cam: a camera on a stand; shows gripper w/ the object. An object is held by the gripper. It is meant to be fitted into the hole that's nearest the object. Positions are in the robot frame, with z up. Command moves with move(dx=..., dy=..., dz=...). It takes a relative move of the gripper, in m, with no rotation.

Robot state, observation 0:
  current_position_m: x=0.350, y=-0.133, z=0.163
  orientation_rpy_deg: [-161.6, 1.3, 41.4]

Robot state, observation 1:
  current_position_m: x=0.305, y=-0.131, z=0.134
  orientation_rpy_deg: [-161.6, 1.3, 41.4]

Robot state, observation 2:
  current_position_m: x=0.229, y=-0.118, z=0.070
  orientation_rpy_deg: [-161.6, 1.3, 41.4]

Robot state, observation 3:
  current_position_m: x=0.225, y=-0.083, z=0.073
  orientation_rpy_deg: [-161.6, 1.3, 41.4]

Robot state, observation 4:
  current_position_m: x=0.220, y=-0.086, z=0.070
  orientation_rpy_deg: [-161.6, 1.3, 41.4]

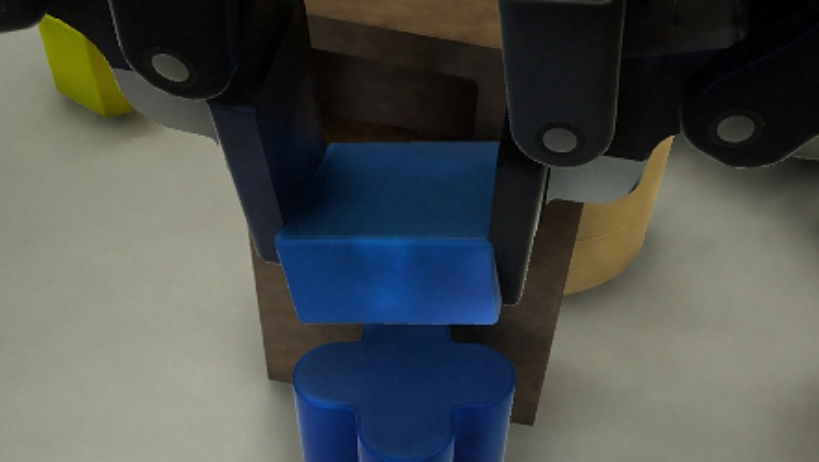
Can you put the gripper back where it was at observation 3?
move(dx=0.005, dy=0.003, dz=0.003)
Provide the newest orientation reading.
[-161.6, 1.3, 41.4]
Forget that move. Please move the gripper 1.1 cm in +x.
move(dx=0.011, dy=0.000, dz=0.000)
